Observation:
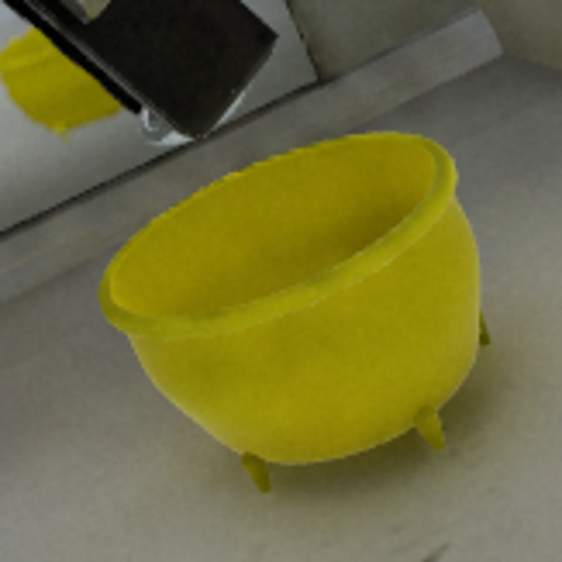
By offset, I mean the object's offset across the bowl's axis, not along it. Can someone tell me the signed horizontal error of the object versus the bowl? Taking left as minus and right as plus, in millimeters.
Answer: -2.5 mm
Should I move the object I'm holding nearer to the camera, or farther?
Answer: I should move it nearer.
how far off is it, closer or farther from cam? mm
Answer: farther, 10.4 mm
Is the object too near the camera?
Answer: No
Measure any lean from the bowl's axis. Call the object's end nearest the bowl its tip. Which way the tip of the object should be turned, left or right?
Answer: It should be turned to the left.
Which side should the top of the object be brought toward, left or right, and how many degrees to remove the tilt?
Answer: Right, 8°
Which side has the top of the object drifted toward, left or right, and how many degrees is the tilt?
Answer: Left, 8°
